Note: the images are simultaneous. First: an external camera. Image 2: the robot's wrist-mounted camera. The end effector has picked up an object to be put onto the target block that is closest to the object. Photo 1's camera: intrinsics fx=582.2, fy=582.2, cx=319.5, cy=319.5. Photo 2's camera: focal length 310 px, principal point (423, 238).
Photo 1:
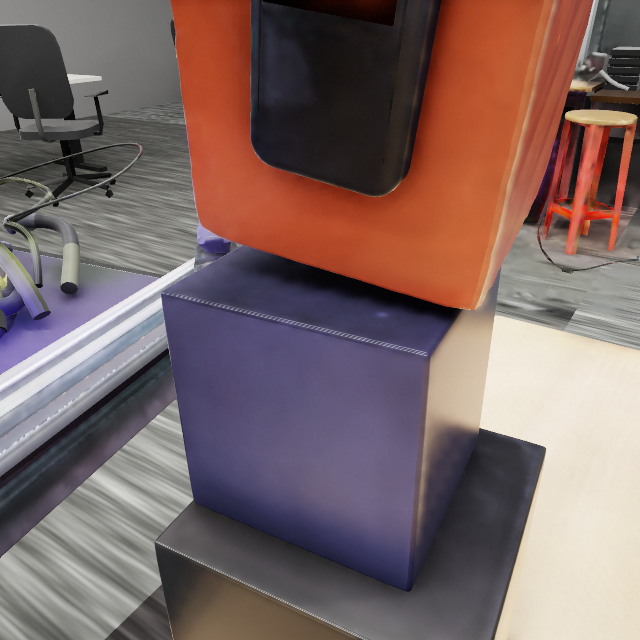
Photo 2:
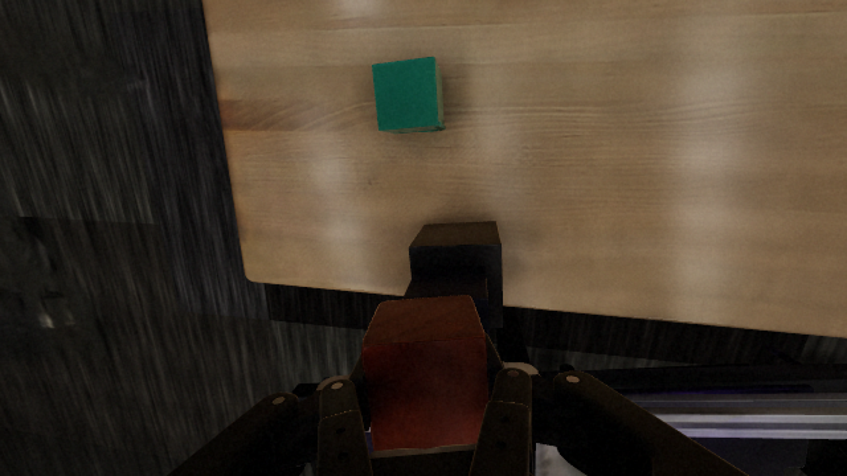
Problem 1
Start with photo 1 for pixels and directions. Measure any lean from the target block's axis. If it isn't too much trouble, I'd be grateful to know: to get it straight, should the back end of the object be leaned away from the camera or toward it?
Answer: Away
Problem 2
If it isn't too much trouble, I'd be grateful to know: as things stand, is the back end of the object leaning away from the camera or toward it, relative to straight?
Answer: Toward
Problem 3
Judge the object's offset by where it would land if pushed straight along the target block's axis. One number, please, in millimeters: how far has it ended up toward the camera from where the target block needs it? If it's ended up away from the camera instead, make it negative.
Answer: -6.4 mm
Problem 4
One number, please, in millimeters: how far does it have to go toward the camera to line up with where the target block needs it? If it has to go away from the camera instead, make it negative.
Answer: +6.4 mm
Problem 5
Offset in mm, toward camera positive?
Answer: -6.4 mm
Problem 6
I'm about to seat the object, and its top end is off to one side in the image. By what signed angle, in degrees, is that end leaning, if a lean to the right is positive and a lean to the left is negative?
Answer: 3°
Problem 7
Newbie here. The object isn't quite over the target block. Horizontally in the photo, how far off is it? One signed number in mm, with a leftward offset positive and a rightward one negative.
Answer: -6.8 mm
